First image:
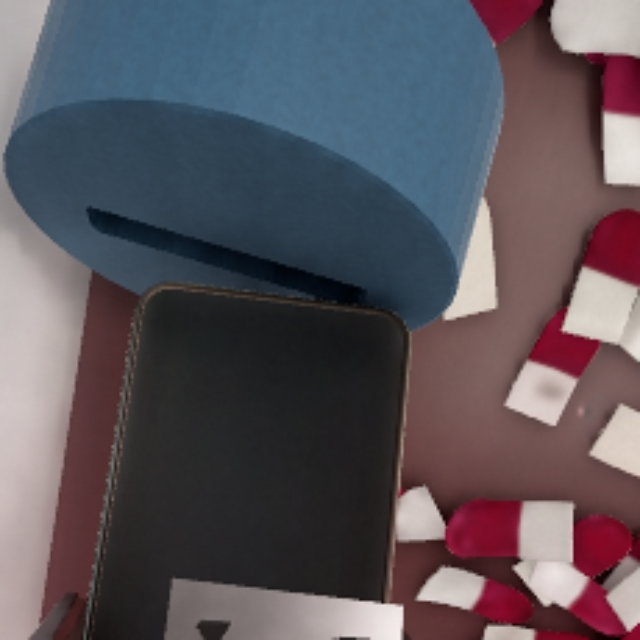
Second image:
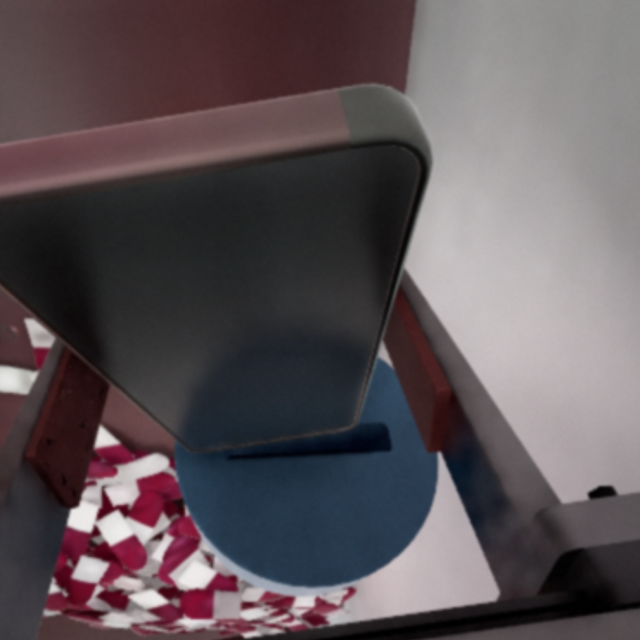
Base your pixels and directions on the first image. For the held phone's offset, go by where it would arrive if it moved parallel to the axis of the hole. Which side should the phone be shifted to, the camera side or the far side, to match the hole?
The camera side, 4 mm.

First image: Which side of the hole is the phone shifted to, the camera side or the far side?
The far side, 4 mm.

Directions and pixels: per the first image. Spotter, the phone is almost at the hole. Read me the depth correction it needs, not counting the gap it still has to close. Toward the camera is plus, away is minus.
+4 mm

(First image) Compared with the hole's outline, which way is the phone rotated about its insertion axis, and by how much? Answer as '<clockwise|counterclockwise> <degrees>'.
counterclockwise 4

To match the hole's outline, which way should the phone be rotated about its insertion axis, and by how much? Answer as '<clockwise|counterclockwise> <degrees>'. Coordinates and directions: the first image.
clockwise 4

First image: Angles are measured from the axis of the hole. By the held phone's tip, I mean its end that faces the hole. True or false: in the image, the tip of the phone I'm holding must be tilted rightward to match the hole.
True

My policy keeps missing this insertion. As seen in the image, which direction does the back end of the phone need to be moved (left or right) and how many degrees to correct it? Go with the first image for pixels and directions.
Left, 8 degrees

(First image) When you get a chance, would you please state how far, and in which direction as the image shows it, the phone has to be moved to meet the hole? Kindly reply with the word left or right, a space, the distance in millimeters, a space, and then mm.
left 17 mm

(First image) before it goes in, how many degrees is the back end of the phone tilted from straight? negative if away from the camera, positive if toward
+7°
